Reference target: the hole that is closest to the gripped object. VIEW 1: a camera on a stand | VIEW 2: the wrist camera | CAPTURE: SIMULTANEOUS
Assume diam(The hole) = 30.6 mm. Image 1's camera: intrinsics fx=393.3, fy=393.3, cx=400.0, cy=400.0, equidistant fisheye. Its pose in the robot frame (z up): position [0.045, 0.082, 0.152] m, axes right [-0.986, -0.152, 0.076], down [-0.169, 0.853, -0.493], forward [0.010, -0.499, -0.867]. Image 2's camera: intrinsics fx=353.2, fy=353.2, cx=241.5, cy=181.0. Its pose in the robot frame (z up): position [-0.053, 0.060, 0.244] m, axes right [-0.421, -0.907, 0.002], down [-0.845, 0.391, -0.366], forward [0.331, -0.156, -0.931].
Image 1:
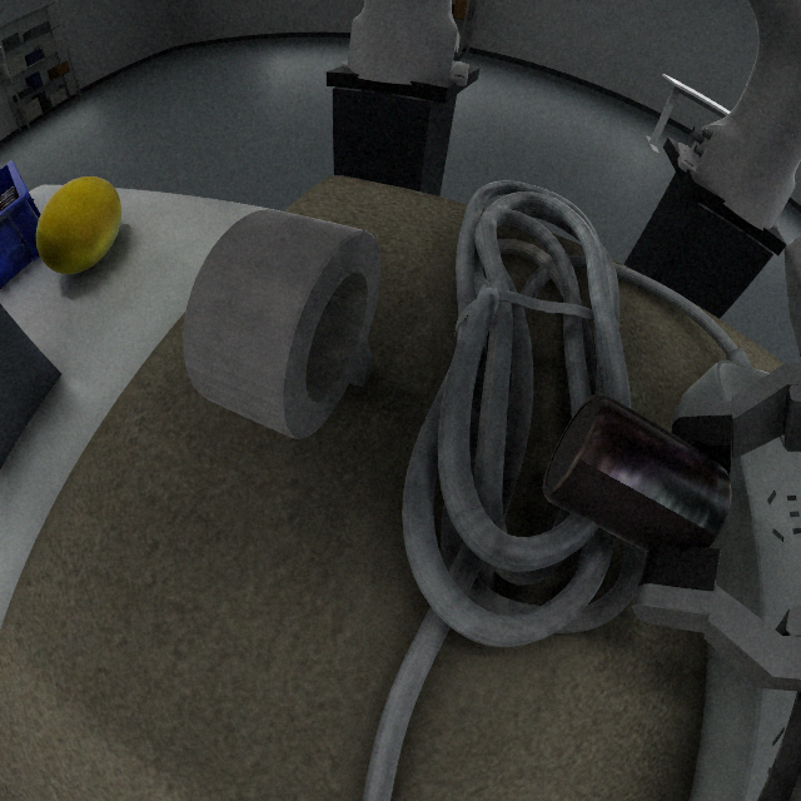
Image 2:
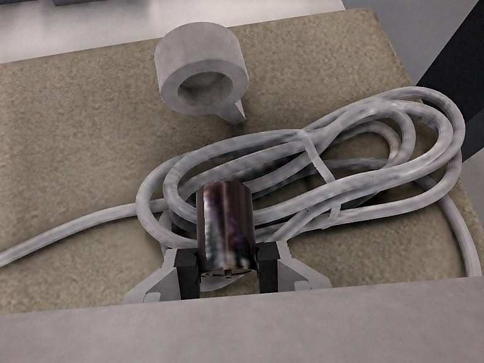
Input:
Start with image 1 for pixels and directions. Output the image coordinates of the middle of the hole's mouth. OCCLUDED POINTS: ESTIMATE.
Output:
[339, 338]
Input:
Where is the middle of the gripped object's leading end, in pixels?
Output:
[569, 443]
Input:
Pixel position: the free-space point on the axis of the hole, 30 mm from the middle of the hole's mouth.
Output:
[467, 384]
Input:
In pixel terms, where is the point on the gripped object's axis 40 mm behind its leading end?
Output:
[694, 513]
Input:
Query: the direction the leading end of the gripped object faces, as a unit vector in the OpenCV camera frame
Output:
[-0.87, -0.46, 0.19]
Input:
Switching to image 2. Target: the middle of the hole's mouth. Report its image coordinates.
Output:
[205, 90]
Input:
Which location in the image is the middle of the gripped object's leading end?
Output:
[223, 189]
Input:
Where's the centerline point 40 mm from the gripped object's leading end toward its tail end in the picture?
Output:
[228, 271]
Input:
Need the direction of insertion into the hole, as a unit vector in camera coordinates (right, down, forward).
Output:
[-0.22, -0.91, 0.36]
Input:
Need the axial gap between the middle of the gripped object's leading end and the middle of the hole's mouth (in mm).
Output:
57 mm
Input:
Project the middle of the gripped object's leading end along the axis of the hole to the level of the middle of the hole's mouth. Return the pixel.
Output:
[203, 96]
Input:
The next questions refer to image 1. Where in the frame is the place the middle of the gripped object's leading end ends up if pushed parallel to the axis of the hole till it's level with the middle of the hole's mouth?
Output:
[337, 357]
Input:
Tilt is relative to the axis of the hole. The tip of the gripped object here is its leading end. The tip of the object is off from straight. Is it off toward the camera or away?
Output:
away
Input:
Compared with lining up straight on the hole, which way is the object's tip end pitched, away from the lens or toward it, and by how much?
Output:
Away from the lens, 5°
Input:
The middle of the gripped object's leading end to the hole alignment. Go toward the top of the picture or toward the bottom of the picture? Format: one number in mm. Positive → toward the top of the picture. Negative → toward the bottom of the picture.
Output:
4
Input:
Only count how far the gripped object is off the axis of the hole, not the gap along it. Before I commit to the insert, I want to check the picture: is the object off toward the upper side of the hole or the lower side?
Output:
It's off toward the lower side in the picture.
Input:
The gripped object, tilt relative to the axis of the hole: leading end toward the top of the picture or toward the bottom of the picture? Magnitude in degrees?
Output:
Up, 7°
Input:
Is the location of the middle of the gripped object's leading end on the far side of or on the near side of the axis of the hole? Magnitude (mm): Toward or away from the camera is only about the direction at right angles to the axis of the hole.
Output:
Far side, 3 mm
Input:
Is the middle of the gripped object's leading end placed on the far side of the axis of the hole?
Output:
Yes
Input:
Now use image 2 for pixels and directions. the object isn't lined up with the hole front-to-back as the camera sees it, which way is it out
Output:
back, away from the camera
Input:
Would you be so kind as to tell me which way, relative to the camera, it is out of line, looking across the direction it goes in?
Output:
Away from the camera
